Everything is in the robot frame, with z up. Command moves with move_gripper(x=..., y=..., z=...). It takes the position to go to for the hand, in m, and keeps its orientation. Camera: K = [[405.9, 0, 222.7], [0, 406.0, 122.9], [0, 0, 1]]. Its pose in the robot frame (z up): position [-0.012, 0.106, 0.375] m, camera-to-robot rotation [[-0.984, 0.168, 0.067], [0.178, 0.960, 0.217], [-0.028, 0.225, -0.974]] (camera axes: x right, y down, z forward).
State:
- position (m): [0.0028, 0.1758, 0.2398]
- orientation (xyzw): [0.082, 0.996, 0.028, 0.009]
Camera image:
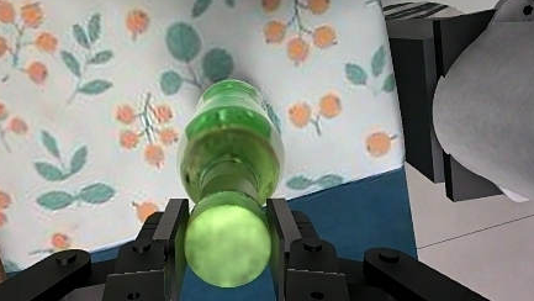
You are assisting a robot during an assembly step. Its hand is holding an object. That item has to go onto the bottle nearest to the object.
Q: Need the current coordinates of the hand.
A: [0.0028, 0.1758, 0.2398]

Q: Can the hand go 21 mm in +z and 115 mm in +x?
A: move_gripper(x=0.1178, y=0.1758, z=0.2608)

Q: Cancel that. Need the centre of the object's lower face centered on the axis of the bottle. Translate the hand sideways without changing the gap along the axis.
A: move_gripper(x=0.0028, y=0.1756, z=0.2398)
